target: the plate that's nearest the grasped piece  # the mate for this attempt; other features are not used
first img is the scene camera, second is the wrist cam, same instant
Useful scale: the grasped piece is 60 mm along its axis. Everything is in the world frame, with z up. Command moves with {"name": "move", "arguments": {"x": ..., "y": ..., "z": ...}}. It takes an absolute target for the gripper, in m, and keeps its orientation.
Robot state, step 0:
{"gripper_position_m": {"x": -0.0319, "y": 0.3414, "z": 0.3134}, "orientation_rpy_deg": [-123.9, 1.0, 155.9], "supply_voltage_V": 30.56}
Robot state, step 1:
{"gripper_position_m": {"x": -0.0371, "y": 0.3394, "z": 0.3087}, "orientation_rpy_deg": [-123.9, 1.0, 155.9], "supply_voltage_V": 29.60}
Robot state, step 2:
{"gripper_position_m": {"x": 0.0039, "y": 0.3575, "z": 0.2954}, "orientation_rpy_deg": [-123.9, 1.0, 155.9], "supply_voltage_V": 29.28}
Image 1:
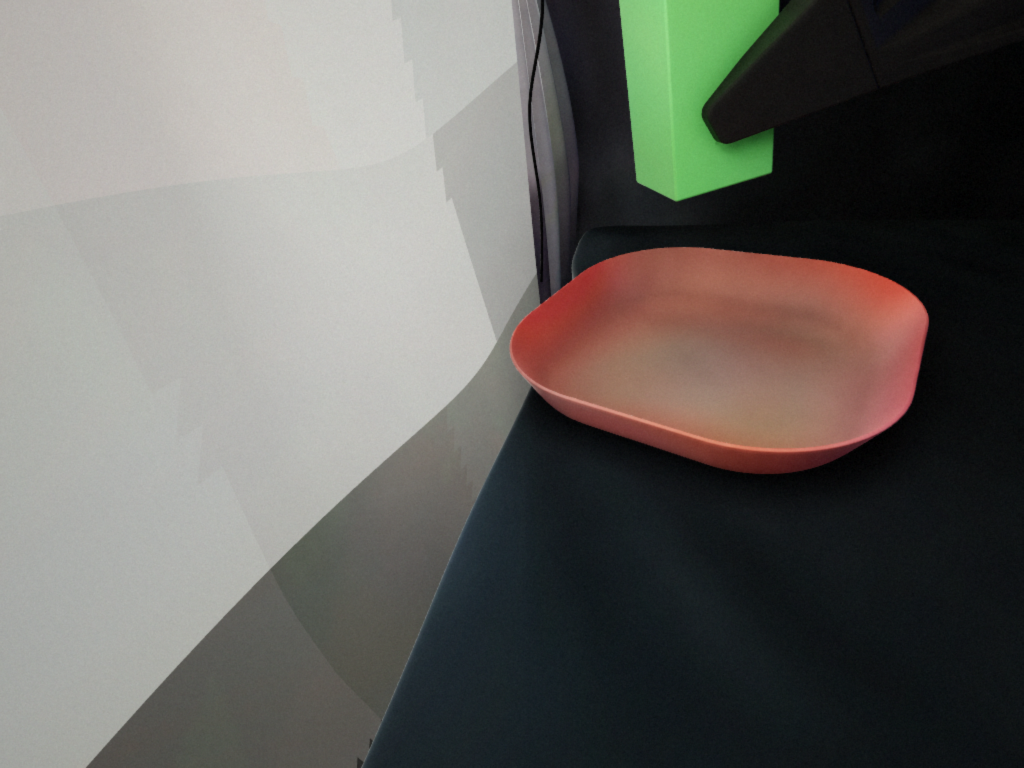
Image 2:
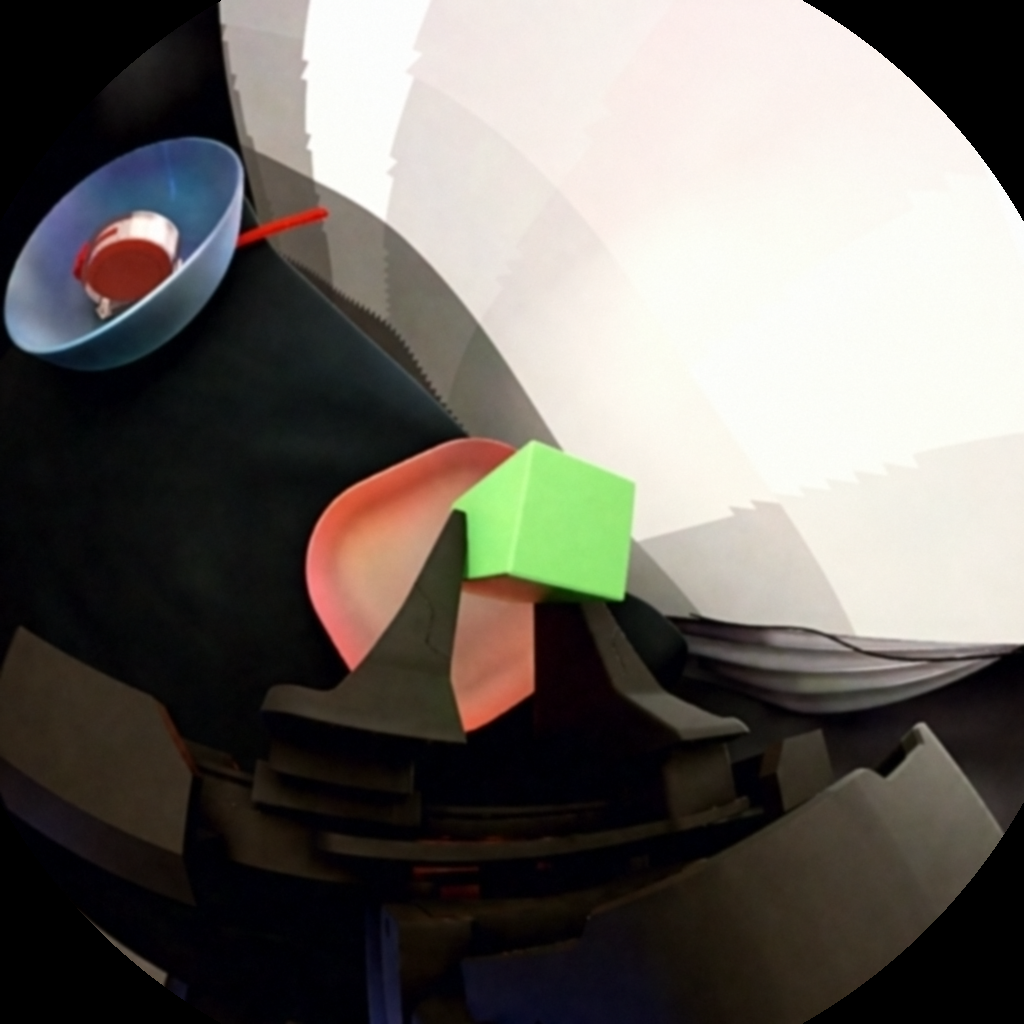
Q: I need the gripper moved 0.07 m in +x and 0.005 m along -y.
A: {"name": "move", "arguments": {"x": 0.0739, "y": 0.3525, "z": 0.2954}}
